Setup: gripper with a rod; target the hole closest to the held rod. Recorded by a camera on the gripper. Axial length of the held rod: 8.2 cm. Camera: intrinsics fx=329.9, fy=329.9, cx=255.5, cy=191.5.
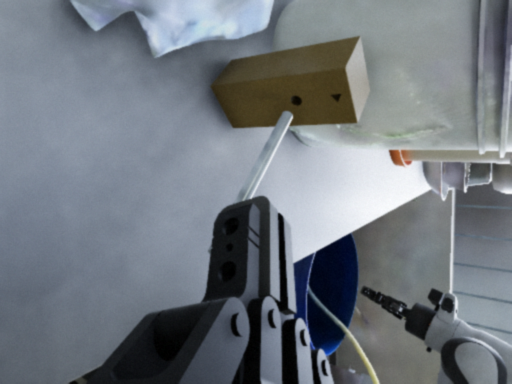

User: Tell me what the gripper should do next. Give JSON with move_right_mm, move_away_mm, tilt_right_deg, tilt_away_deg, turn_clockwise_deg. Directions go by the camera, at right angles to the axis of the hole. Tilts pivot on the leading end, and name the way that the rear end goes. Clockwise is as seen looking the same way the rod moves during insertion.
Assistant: {"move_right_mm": 0.1, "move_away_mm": -0.4, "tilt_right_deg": -1, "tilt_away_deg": 0, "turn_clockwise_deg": 0}

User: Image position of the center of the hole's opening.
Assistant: [296, 100]

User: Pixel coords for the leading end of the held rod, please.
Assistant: [287, 115]

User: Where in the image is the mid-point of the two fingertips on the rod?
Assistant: [254, 230]

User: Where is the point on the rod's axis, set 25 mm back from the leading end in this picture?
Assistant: [269, 149]

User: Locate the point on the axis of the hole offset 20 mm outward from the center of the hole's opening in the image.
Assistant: [282, 125]

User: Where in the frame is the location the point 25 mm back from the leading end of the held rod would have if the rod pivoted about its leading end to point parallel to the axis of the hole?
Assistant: [268, 149]

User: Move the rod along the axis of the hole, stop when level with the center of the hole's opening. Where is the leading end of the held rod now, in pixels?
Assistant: [295, 101]
